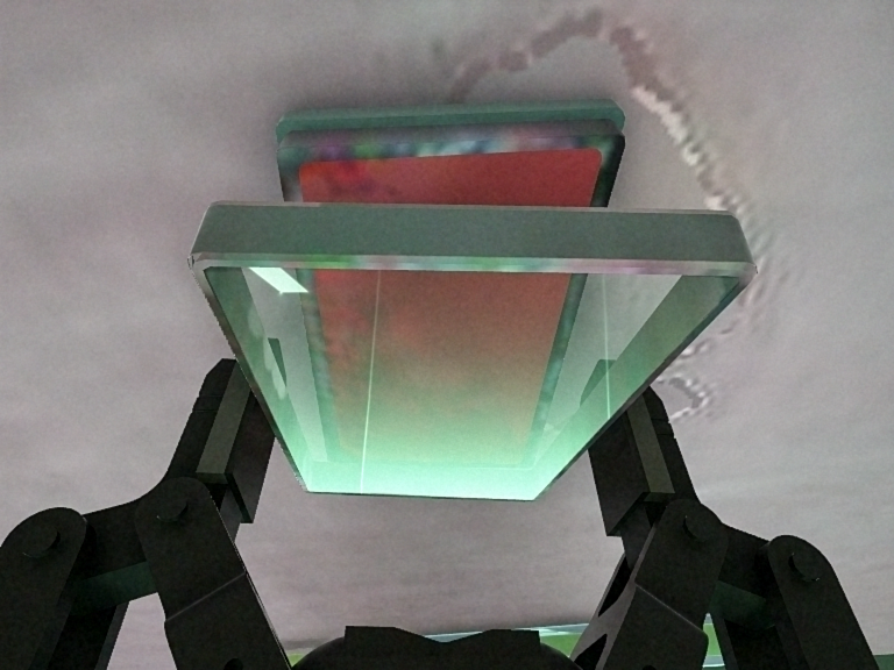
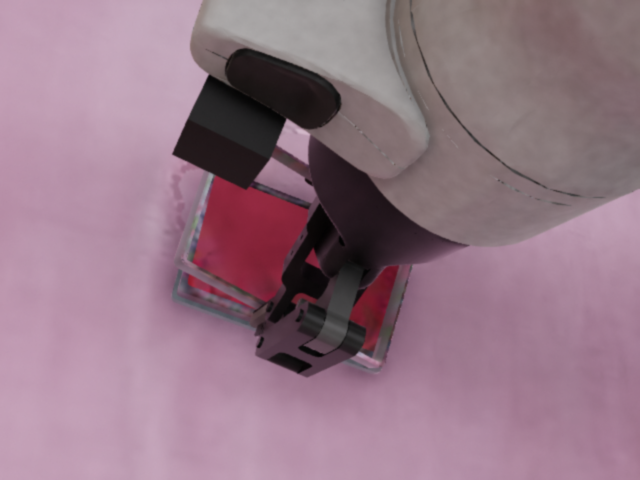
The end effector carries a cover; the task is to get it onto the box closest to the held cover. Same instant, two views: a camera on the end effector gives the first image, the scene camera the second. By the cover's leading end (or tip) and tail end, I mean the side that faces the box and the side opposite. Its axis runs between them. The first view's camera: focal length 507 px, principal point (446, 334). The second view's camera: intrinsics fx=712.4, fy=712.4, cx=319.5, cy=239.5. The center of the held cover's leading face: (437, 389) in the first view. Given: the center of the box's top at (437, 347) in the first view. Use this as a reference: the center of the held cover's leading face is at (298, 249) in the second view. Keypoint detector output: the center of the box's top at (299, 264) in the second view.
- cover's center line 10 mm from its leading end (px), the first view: (436, 427)
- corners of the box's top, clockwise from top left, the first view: (260, 122), (630, 138), (534, 470), (327, 467)
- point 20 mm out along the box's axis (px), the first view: (437, 401)
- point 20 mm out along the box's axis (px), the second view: (309, 253)
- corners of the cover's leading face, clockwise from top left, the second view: (221, 121), (410, 239), (372, 370), (159, 262)
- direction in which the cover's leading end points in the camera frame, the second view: [-0.53, 0.19, 0.83]
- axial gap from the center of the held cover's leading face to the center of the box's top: 22 mm
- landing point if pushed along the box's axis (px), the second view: (288, 261)
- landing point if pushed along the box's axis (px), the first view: (437, 330)

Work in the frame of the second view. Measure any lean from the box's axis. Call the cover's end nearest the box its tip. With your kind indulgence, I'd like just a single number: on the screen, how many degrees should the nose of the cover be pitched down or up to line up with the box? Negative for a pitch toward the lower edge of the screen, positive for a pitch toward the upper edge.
-5°

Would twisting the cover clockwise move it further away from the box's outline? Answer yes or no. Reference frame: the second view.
Yes

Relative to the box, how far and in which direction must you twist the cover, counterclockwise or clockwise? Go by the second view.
Twist it 3° counterclockwise.

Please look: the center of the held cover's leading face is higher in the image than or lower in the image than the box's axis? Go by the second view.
higher
